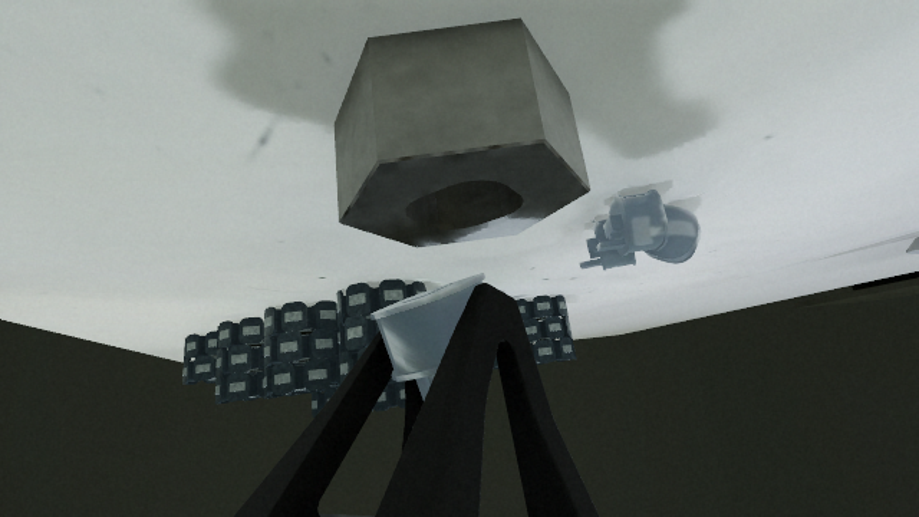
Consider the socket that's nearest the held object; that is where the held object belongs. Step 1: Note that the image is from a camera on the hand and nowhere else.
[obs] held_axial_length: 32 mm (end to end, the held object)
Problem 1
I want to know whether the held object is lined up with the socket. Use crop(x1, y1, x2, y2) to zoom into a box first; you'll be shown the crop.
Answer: crop(250, 30, 620, 400)
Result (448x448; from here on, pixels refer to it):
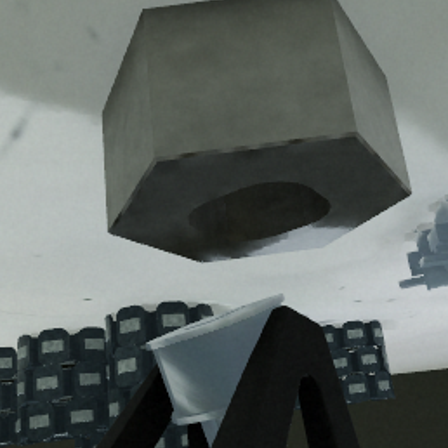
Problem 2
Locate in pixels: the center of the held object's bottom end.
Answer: (215,317)
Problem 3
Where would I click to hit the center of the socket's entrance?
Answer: (260,215)
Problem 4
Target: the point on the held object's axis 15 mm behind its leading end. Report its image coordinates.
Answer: (236,376)
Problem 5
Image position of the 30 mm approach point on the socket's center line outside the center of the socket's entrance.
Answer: (276,332)
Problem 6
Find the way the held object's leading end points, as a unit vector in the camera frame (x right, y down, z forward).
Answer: [-0.34, -0.94, 0.00]
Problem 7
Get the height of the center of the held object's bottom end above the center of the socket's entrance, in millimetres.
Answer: 24.8 mm
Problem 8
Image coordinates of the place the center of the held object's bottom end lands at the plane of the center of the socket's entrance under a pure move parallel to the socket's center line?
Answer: (205,220)
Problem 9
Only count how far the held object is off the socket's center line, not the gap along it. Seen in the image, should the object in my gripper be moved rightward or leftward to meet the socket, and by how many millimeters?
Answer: Rightward, 13.9 mm
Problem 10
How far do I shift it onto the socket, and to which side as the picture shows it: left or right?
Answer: 13.9 mm to the right
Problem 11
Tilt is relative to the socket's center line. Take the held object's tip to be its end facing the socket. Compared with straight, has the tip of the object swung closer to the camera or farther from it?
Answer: closer
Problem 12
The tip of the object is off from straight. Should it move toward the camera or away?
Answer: away
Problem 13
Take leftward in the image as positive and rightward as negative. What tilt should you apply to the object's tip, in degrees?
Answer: -13°
